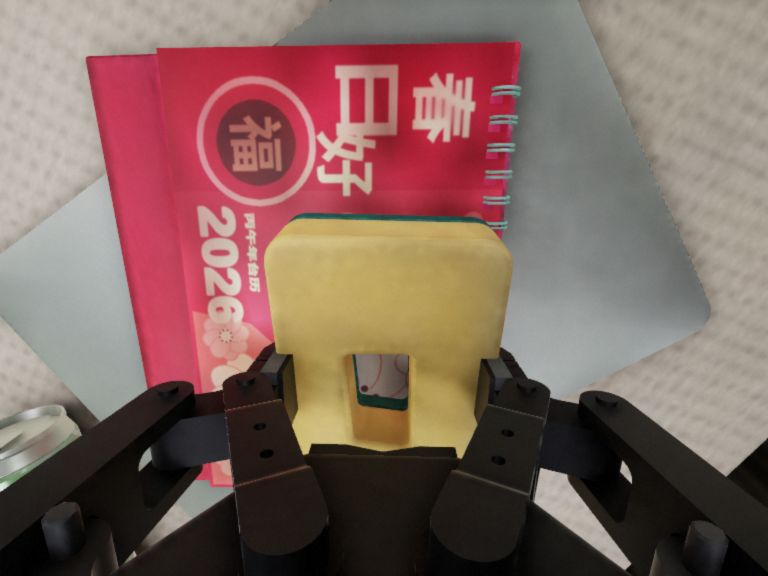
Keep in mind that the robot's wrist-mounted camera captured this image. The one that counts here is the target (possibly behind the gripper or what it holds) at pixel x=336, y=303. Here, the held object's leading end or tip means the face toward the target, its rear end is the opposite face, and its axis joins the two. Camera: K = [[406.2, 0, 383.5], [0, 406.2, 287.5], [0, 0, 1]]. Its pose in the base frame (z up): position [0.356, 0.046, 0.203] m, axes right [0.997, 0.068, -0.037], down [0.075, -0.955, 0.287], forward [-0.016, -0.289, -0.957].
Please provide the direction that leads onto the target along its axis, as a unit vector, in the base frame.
[0.00, 0.00, -1.00]

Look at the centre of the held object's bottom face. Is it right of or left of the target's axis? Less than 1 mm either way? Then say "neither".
Right

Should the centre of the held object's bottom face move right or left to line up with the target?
Left
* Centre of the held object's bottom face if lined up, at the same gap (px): (324, 328)
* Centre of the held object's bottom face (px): (386, 353)

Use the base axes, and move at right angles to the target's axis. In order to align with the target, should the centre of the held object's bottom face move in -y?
No
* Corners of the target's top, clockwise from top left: (148, 41), (516, 41), (474, 496), (210, 486)

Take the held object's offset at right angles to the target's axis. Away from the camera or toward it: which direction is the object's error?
Away from the camera.

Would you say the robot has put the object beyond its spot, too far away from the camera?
Yes
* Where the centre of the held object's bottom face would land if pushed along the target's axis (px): (388, 325)
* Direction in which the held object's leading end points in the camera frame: [0.02, -0.41, 0.91]

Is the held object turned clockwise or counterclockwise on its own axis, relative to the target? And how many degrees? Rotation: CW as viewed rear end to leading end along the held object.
Clockwise, 1°
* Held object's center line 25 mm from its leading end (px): (384, 394)

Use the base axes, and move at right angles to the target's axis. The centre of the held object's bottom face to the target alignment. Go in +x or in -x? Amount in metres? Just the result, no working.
-x, 0.025 m
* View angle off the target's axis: 21°

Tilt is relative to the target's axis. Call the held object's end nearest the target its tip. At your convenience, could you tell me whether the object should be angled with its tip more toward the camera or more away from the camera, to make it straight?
Away

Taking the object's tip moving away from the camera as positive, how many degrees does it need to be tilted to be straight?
7°
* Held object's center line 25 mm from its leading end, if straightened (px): (383, 386)
